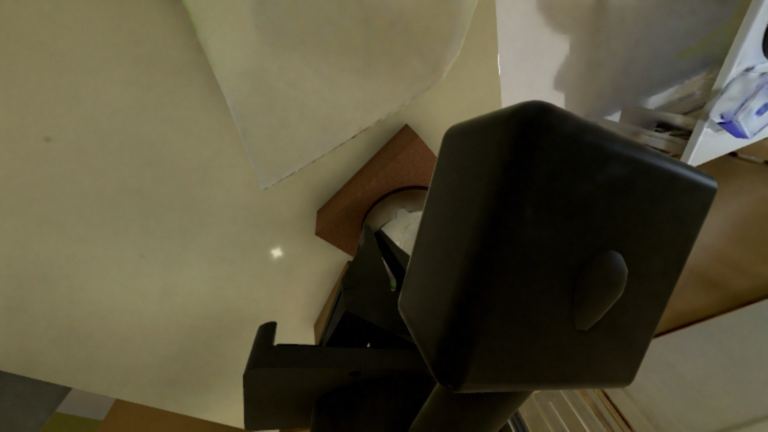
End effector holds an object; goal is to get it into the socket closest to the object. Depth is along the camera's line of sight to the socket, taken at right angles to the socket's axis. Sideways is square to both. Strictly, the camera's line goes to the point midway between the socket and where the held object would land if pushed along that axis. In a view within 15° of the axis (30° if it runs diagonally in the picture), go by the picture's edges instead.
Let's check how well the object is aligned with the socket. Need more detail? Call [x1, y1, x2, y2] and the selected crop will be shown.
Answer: [310, 130, 510, 330]
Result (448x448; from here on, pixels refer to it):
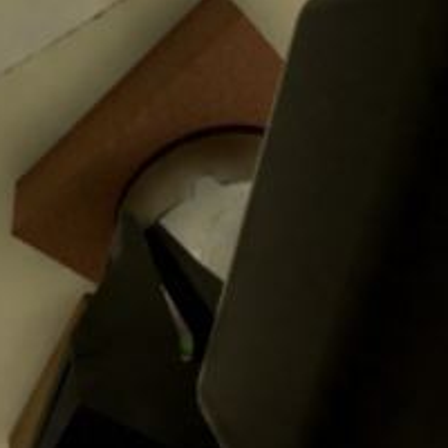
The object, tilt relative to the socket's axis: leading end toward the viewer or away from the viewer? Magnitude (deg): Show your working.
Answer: If it were straight, the object would be seen about 42° from end-on
It's seen about 40° from end-on
Its rear end leans 42 - 40 = 2° toward the viewer, so its leading end points away from the viewer
Final answer: Away, 2°
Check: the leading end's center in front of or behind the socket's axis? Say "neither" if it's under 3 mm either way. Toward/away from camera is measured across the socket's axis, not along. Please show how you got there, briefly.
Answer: Leading end at [221, 226], socket at [218, 217]
Gap along the axis ≈ 5.3 mm
Pushed straight in, it lands at [217, 217]
Its miss has a component of 0.7 px toward the viewer
Scale that way ≈ 1.92 px/mm
Offset = 0.7 / 1.92 = 0.4 mm
Final answer: neither
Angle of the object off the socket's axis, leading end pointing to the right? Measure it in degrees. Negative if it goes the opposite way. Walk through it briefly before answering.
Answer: Leading end at [221, 226]
10 mm back along its center line: [227, 242]
If it were straight, that would be at [228, 243]
The difference has a component of 0.5 px to the left
At about 2.73 px/mm, that's 0.5 / 2.73 = 0.2 mm
Its rear end leans asin(0.2 / 10) = 1° that way, so its leading end points to the right
Final answer: 1
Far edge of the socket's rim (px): [246, 283]
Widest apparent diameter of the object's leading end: 212 px
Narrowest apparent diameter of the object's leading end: 164 px
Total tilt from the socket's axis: 3°
